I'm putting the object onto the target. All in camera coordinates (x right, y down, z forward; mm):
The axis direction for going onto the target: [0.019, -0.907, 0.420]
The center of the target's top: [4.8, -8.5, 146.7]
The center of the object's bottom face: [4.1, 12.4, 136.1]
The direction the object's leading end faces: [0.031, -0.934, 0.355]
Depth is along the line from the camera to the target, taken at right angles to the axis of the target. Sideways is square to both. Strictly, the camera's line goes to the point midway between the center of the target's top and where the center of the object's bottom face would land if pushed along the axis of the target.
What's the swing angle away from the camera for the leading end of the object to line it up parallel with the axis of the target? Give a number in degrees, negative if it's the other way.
4

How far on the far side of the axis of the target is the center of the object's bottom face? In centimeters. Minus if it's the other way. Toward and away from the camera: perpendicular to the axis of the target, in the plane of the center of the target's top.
-0.09

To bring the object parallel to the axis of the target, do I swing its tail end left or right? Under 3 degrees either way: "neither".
neither
